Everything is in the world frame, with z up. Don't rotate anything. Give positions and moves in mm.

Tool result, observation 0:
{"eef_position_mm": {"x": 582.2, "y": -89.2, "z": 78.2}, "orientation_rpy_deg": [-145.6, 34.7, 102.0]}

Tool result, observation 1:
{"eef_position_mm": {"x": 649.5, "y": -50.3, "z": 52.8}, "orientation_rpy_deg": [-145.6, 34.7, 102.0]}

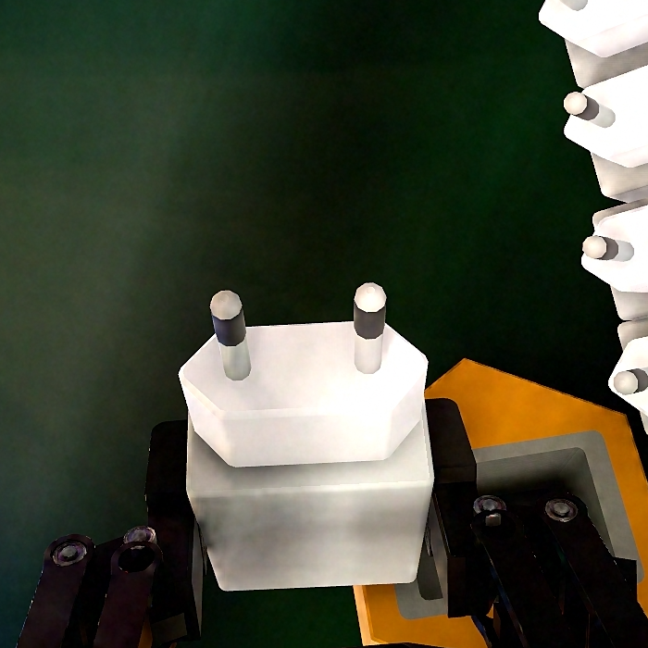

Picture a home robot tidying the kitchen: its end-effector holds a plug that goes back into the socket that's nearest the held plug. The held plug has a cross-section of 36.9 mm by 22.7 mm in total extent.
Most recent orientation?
[-145.6, 34.7, 102.0]

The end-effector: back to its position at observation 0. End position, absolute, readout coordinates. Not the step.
{"x": 582.2, "y": -89.2, "z": 78.2}
